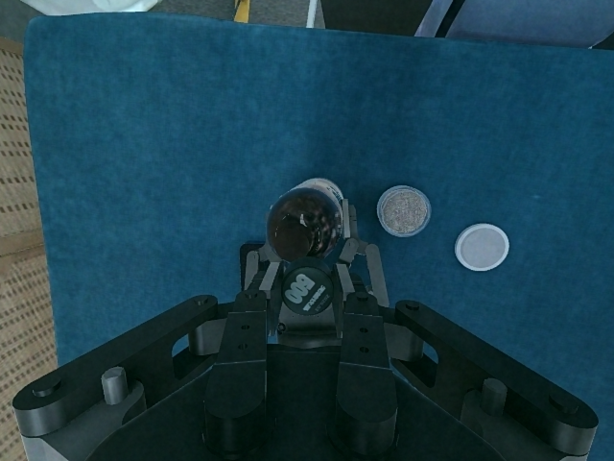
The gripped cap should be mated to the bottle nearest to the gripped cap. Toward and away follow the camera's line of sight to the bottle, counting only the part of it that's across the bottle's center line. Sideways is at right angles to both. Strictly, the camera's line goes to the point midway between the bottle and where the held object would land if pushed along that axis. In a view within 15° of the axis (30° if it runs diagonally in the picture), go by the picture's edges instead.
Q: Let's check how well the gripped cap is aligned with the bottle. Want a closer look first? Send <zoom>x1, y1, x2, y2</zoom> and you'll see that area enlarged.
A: <zoom>230, 190, 370, 330</zoom>
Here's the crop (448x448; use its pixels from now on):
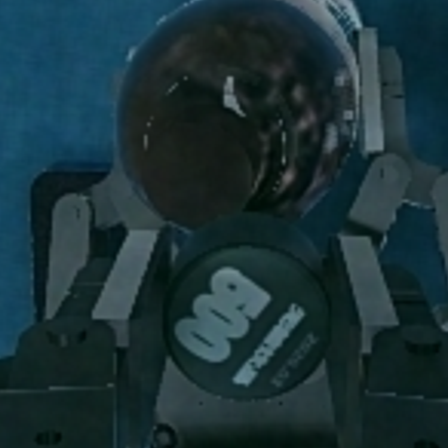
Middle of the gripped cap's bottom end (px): [248, 286]
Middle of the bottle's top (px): [196, 176]
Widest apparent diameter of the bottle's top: 114 px
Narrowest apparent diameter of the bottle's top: 107 px
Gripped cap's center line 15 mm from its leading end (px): [246, 325]
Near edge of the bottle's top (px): [219, 126]
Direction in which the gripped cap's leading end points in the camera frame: [0.02, -0.25, 0.97]
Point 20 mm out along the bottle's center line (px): [176, 207]
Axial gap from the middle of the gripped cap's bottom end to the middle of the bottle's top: 32.7 mm
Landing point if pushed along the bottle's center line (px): [269, 223]
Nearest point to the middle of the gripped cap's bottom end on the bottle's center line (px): [161, 230]
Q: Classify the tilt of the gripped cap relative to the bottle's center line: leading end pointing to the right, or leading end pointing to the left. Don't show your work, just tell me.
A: Left
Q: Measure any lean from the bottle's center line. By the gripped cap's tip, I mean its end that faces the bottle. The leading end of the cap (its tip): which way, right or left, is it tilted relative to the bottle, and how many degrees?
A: Left, 6°
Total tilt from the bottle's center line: 7°
